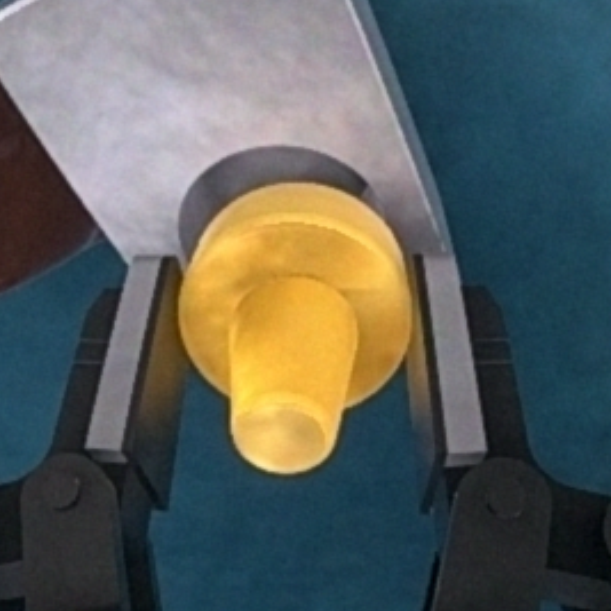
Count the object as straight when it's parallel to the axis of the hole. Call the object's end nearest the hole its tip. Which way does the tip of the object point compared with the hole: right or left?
Right
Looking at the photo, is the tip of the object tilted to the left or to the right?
To the right.
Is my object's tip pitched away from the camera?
Yes.
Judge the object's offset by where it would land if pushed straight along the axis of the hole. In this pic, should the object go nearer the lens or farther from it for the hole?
Nearer
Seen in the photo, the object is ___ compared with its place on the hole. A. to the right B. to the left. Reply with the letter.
A
